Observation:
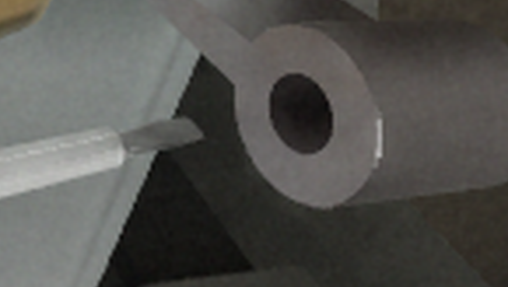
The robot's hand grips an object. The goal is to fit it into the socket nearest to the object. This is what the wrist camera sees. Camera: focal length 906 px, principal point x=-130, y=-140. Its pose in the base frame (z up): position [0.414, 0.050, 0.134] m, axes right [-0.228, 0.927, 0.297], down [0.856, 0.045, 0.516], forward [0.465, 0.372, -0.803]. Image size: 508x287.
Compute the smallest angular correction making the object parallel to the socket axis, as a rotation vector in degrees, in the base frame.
[6, 0, -2]
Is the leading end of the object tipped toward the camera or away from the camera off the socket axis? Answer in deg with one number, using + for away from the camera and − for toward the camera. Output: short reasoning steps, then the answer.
Leading end at x=194, y=127
30 mm back along its center line: x=37, y=164
If it were straight, that would be at x=28, y=141
The difference has a component of 4.6 px toward the camera
At about 3.68 px/mm, that's 4.6 / 3.68 = 1.2 mm
Its back end leans asin(1.2 / 30) = 2° that way, so its leading end points away from the camera
Answer: 2
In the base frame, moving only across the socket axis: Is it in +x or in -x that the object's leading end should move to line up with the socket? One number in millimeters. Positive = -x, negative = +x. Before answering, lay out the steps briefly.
Move down in the image ≈ -0.8 mm, along [0.65, 0.00, 0.76]
Move away from the camera ≈ -8.8 mm, along [0.76, 0.00, -0.65]
x: -0.8 × 0.65 + -8.8 × 0.76 = -7.2 mm
Answer: 7.2
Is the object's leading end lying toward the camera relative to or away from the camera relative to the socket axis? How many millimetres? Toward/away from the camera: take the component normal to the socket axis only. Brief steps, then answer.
Leading end at x=194, y=127, socket at x=299, y=113
Gap along the axis ≈ 13.0 mm
Pushed straight in, it lands at x=258, y=122
Its miss has a component of 42.5 px away from the camera
Scale that way ≈ 4.86 px/mm
Offset = 42.5 / 4.86 = 8.7 mm
Answer: Away, 8.7 mm
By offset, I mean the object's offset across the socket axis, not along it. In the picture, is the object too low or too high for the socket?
It's too low in the picture.
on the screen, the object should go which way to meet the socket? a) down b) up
b
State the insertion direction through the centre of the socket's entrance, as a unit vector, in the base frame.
[0.00, 1.00, 0.00]
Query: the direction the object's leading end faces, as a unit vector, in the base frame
[-0.04, 0.99, -0.11]
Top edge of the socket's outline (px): x=290, y=73
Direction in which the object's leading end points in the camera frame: [0.90, -0.04, 0.44]
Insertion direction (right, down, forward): [0.93, 0.04, 0.37]
